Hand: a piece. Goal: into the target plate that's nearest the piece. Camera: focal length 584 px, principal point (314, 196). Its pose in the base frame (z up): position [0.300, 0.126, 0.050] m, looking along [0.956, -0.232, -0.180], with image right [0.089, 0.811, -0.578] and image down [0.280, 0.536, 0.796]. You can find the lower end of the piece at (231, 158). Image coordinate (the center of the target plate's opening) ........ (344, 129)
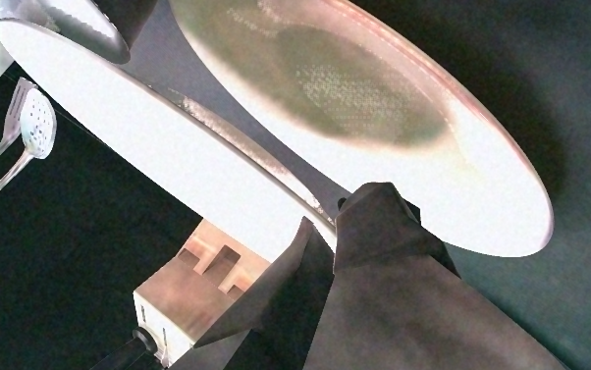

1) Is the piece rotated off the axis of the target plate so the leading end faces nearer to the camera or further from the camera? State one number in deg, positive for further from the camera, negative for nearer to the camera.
3
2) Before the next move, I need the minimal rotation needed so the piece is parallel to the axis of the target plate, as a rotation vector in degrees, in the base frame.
[2, 2, 0]
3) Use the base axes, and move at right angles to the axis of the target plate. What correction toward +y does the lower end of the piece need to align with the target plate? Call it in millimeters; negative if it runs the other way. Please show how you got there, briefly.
Move to the right ≈ 16.0 mm, along [0.32, 0.95, 0.00]
Move further from the camera ≈ 0.3 mm, along [0.95, -0.32, 0.00]
y: 16.0 × 0.95 + 0.3 × -0.32 = 15.1 mm
Final answer: 15.1
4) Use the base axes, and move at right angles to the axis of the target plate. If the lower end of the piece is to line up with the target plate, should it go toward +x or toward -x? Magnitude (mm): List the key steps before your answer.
Move to the right ≈ 16.0 mm, along [0.32, 0.95, 0.00]
Move further from the camera ≈ 0.3 mm, along [0.95, -0.32, 0.00]
x: 16.0 × 0.32 + 0.3 × 0.95 = 5.4 mm
Final answer: +x, 5.4 mm
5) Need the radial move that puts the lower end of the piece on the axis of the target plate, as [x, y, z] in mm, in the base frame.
[5.4, 15.0, 0.0]
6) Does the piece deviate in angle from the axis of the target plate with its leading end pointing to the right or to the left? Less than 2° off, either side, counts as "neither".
neither
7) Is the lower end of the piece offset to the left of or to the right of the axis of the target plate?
Left
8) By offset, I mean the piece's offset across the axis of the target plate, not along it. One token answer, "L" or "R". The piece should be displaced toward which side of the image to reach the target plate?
R
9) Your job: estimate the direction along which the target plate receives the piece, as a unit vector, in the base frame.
[0.00, 0.00, -1.00]
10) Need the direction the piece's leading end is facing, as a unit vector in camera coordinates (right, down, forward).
[0.56, -0.80, 0.23]
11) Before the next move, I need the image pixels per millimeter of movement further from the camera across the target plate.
1.4
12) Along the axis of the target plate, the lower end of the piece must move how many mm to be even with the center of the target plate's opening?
20.5 mm
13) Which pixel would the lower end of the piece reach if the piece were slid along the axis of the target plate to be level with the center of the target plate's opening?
(287, 85)
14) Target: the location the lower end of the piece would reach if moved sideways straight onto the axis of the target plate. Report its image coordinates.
(290, 202)
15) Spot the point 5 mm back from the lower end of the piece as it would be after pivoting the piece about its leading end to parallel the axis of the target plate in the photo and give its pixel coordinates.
(217, 176)
